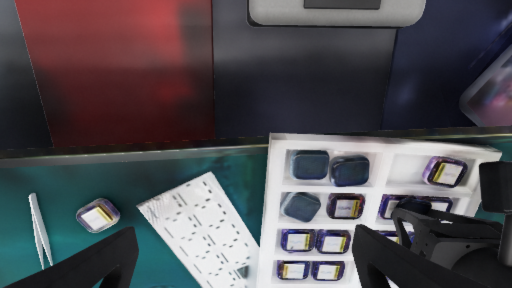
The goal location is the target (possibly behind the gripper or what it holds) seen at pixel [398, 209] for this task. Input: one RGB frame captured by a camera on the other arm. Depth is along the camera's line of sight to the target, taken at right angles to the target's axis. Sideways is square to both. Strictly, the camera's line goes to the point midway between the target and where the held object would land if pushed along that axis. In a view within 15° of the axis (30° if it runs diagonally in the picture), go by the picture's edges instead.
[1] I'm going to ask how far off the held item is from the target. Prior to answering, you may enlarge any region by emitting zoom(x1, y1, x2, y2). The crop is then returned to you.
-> zoom(370, 160, 470, 260)
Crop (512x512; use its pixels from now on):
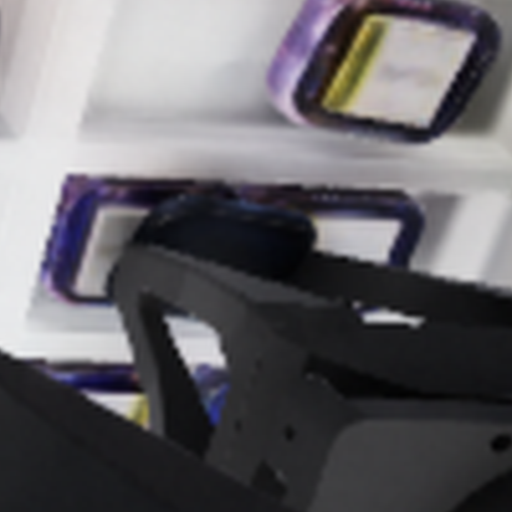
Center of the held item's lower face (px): [208, 260]
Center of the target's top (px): [143, 255]
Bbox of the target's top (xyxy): [74, 209, 214, 300]
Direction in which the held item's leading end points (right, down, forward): [-0.03, -0.50, 0.87]
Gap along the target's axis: 3.6 mm
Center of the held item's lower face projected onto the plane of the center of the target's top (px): [200, 251]
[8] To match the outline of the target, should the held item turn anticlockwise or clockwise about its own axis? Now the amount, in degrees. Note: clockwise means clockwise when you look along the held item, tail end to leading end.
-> Anticlockwise, 9.0°
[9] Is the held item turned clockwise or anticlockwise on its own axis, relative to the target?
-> Clockwise
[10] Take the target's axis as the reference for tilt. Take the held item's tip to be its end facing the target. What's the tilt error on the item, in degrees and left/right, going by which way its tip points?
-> 5.4° right
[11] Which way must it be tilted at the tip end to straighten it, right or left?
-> left
